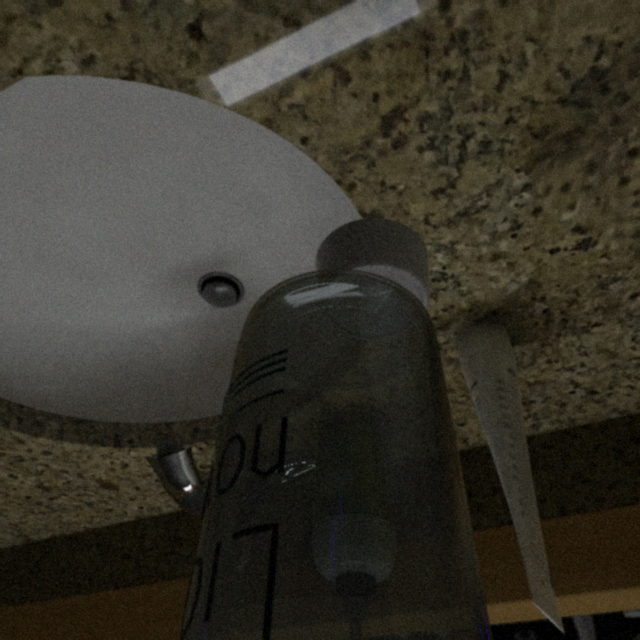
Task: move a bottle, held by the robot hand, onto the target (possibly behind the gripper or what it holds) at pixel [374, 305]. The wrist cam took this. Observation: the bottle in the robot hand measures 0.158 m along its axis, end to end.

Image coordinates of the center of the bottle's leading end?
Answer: [338, 337]

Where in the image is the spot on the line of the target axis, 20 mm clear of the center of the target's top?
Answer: [377, 356]

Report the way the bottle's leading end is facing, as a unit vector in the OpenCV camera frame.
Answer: [0.03, -0.71, 0.70]

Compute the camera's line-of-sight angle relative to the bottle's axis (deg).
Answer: 47

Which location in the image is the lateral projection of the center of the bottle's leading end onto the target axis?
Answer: [376, 331]

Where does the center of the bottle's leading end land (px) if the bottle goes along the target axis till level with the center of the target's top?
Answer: [338, 311]

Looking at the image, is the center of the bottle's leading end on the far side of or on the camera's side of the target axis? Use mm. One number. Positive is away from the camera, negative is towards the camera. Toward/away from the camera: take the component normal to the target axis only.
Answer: 2.0
